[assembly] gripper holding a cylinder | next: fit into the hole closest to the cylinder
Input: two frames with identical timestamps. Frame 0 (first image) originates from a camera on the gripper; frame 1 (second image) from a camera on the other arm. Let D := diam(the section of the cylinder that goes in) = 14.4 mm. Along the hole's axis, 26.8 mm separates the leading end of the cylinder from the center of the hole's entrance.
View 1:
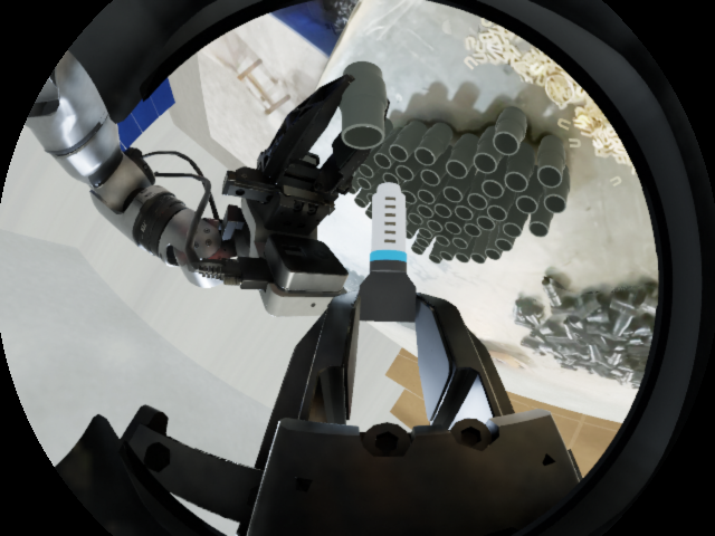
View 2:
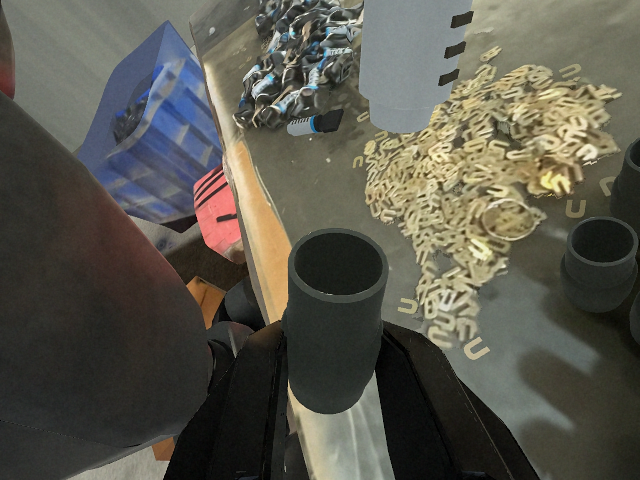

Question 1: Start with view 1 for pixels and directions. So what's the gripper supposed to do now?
Tilt the cylinder's back end 2 degrees right, pivoting on its leading end. Move the cylinder 11.3 mm left and 1.7 mm towards the camera. Then slide it straight in.
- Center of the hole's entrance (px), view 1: (363, 138)
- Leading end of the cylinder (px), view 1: (389, 187)
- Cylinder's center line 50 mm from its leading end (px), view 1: (387, 301)
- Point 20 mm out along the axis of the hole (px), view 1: (363, 172)
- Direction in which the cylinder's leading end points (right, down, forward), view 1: [0.04, -0.99, 0.13]
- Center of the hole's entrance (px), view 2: (338, 259)
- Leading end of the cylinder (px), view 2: (399, 119)
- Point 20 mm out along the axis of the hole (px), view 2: (345, 175)
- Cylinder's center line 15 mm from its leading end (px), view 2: (414, 18)
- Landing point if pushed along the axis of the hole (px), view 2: (378, 237)
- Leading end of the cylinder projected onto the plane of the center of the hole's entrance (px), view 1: (386, 139)
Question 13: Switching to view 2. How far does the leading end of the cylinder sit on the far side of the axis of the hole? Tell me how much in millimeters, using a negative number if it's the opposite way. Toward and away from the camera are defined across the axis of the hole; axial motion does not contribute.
8.5
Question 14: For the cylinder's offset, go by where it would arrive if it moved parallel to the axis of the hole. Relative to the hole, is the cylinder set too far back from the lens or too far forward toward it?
Too far back from the lens, 8.5 mm.
